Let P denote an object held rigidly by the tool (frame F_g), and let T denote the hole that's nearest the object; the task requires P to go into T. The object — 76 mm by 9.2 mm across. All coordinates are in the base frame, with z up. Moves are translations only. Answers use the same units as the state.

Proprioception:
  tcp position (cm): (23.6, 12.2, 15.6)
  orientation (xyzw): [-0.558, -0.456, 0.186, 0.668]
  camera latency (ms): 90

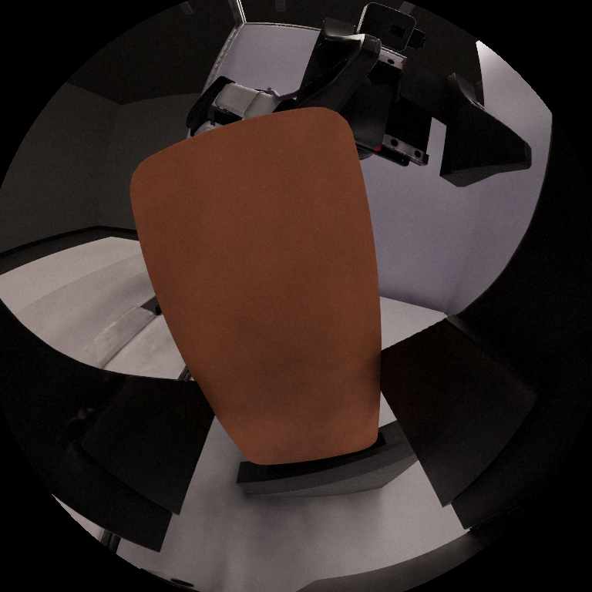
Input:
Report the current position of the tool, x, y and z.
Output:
(23.6, 12.2, 15.6)
